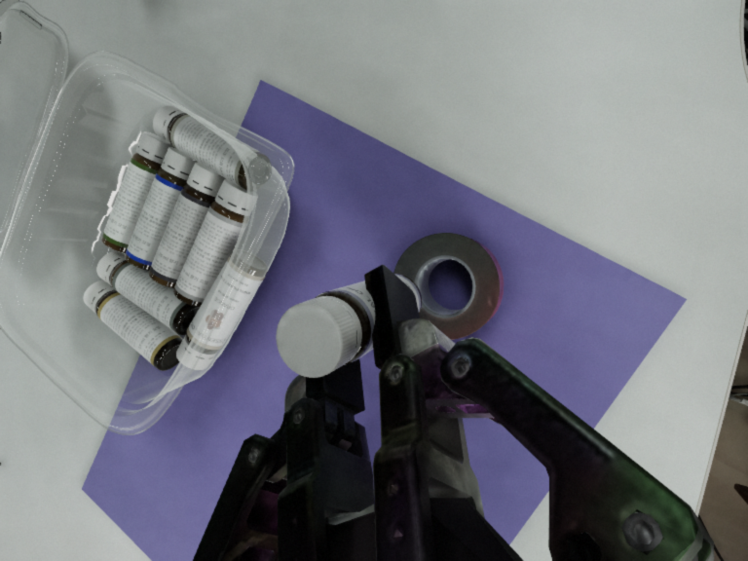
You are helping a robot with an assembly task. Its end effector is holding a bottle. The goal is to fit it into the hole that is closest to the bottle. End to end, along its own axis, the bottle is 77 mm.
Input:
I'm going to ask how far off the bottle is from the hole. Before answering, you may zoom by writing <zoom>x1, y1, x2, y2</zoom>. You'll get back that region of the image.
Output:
<zoom>260, 140, 530, 410</zoom>
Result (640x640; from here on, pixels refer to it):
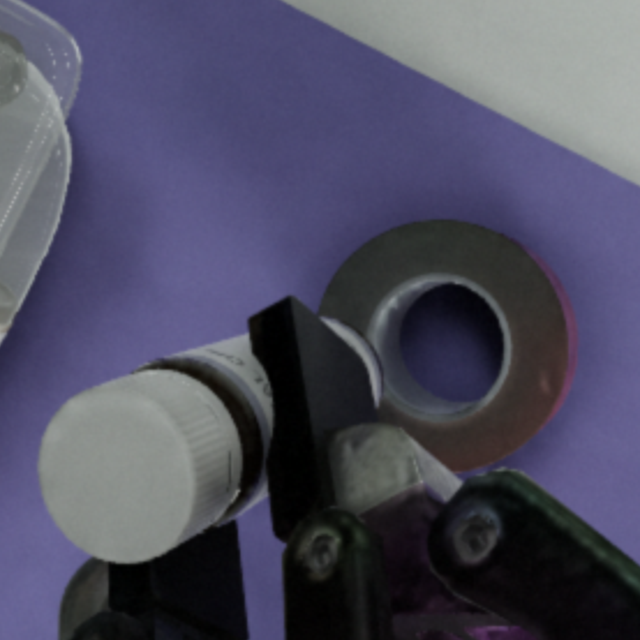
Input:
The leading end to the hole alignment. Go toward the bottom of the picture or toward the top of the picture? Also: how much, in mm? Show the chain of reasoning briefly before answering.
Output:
Leading end at (324, 379), hole at (438, 347)
Gap along the axis ≈ 27.2 mm
Pushed straight in, it lands at (363, 368)
Its miss has a component of 22.6 px toward the bottom of the picture
Scale that way ≈ 4.9 px/mm
Offset = 22.6 / 4.9 = 4.6 mm
Answer: up, 4.6 mm
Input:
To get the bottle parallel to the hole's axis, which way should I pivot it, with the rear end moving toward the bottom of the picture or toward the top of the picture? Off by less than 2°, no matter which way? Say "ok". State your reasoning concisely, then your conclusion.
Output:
Leading end at (324, 379)
50 mm back along its center line: (209, 432)
If it were straight, that would be at (217, 406)
The difference has a component of 26.1 px toward the bottom of the picture
At about 7.17 px/mm, that's 26.1 / 7.17 = 3.6 mm
Its rear end leans asin(3.6 / 50) = 4° that way, so its leading end points toward the top of the picture
Answer: up
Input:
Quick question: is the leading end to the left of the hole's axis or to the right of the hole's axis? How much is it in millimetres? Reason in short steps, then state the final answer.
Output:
Leading end at (324, 379), hole at (438, 347)
Gap along the axis ≈ 27.2 mm
Pushed straight in, it lands at (363, 368)
Its miss has a component of 74.2 px left
Scale that way ≈ 4.81 px/mm
Offset = 74.2 / 4.81 = 15.4 mm
Answer: left, 15.4 mm
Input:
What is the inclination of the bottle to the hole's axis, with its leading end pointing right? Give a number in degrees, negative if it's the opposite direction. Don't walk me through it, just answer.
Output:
1
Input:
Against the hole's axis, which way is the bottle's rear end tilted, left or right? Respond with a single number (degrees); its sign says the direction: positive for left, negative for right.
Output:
1
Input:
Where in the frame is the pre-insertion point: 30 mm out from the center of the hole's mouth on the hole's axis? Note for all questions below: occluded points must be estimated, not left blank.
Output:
(404, 356)
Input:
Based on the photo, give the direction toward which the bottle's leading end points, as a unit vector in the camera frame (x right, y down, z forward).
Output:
[0.37, -0.11, 0.92]
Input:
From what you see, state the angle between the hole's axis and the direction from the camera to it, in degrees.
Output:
12°
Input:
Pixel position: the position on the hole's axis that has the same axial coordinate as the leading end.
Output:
(407, 355)
